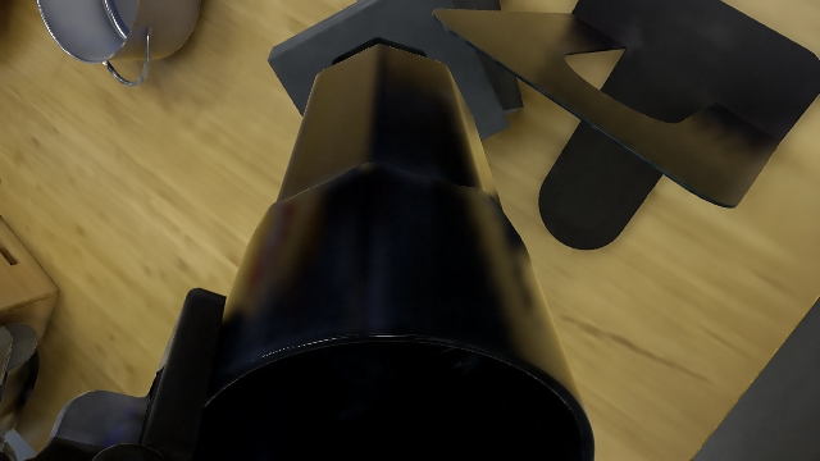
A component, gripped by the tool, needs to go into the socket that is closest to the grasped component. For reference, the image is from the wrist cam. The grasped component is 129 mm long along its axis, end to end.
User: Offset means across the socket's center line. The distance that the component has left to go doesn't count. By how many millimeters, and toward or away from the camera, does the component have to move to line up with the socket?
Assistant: 27.5 mm away from the camera.

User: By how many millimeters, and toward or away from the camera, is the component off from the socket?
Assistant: 27.5 mm toward the camera.

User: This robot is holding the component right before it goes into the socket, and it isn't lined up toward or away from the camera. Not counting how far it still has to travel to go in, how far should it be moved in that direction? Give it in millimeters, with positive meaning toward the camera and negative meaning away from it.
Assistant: -27.5 mm

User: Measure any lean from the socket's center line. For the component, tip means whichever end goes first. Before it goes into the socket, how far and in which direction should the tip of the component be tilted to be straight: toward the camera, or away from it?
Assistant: 9° away from the camera

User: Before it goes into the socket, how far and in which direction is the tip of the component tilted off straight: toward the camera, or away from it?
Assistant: 9° toward the camera

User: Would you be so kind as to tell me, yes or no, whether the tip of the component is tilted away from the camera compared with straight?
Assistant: No

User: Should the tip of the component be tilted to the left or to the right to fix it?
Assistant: The tip should be tilted to the left.
